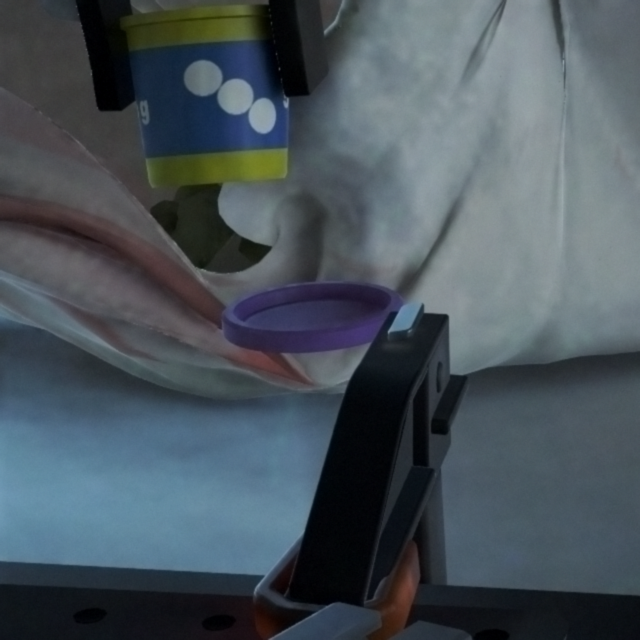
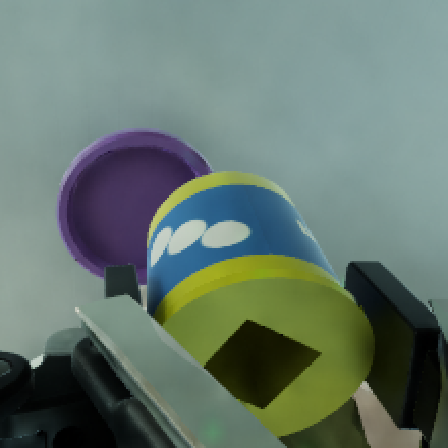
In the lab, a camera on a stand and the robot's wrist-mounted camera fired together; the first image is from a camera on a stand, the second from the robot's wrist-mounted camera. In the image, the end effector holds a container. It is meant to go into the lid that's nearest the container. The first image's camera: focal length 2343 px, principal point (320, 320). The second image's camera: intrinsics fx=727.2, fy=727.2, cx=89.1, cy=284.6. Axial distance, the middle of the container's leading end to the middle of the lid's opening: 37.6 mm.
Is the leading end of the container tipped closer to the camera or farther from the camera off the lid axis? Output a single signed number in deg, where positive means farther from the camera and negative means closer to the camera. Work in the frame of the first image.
-13

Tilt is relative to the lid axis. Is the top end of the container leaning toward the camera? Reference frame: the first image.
No
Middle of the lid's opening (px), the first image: (312, 305)
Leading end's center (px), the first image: (218, 182)
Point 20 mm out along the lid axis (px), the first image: (306, 236)
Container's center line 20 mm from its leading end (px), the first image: (213, 110)
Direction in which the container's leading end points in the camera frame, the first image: [0.07, 1.00, 0.06]
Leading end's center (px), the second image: (221, 233)
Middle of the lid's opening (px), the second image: (138, 213)
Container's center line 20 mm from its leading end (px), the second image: (233, 281)
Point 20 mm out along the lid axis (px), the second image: (137, 238)
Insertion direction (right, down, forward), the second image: [0.06, -0.44, 0.90]
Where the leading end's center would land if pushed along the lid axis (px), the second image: (209, 187)
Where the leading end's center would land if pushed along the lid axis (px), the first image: (230, 313)

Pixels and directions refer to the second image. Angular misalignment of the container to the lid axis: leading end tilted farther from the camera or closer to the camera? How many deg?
13 degrees closer

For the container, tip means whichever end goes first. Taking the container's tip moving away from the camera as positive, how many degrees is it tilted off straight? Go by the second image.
-13°

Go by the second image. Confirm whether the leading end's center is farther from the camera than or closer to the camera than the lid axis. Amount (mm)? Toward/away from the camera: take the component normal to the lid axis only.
5.7 mm closer

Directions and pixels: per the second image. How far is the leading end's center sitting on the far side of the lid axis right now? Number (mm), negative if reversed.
-5.7
